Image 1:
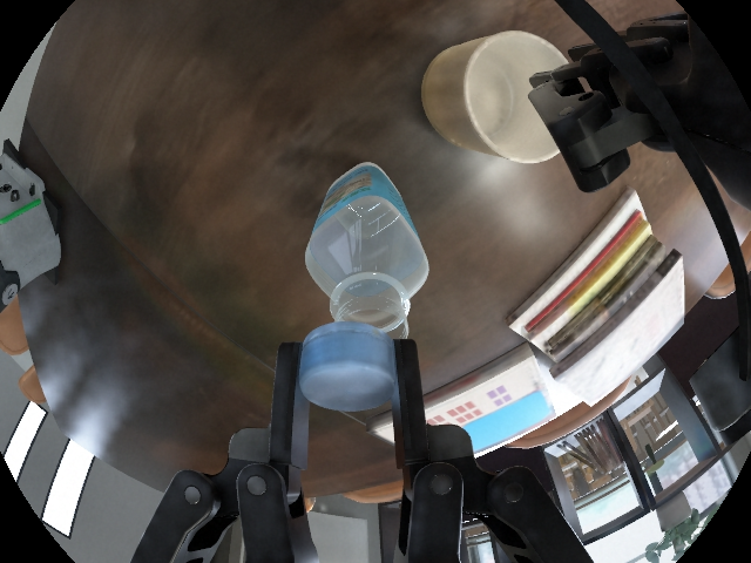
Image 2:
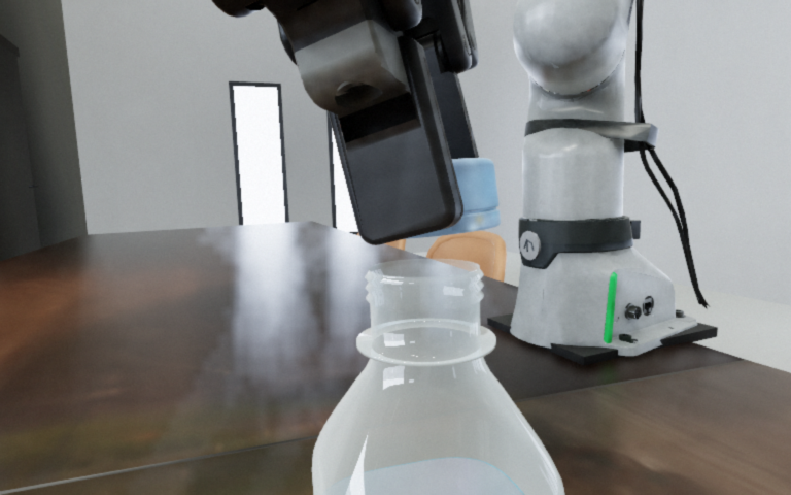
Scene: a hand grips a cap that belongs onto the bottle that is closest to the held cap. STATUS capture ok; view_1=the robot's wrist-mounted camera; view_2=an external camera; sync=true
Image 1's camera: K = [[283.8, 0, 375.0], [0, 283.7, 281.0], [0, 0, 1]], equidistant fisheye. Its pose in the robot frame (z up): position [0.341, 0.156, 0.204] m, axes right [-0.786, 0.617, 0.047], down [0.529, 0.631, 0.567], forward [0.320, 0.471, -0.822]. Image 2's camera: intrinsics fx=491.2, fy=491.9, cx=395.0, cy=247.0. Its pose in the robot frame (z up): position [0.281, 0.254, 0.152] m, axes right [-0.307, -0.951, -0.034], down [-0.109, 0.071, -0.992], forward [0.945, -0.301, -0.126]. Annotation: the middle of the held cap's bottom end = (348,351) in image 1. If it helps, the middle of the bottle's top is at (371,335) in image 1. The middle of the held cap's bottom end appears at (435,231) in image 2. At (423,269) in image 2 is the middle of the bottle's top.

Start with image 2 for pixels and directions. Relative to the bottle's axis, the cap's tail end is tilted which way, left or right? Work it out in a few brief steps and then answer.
Leading end at (435,231)
10 mm back along its center line: (431,190)
If it were straight, that would be at (434,189)
The difference has a component of 3.4 px left
At about 4.2 px/mm, that's 3.4 / 4.2 = 0.8 mm
Its tail end leans asin(0.8 / 10) = 5° that way, so its leading end points right
Answer: Left

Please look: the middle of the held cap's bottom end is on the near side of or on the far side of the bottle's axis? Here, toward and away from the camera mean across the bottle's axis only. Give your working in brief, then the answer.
Image 2: leading end at (435,231), bottle at (423,269)
Image 1: leading end at (348,351), bottle at (371,335)
Let g be the gap along the axis, d the offset away from image 2's camera, and s the offset to the right in image 2
s ≈ 3.0 mm
In image 2 it looks 9.0 mm out along the axis: 0.99 g + 0.17 d = 9.0
In image 1 it looks -7.9 mm across the axis (right is positive): -0.97 d - 0.26 s = -7.9
Solving: g = 7.8 mm, d = 7.3 mm
Answer: Far side

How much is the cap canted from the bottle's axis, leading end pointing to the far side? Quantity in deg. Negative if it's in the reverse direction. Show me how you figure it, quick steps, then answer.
If it were straight, the cap would be seen about 84° from end-on
It's seen about 86° from end-on
Its tail end leans 86 - 84 = 2° to the far side, so its leading end points to the near side
Answer: -2
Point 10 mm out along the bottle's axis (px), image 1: (372,356)
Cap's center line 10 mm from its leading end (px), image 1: (348,376)
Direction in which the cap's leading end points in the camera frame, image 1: [-0.04, -0.63, 0.77]
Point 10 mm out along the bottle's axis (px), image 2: (422,225)
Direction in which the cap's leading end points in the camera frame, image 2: [0.11, 0.99, 0.09]
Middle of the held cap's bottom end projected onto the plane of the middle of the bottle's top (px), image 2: (436,264)
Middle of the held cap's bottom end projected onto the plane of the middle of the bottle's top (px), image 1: (349,334)
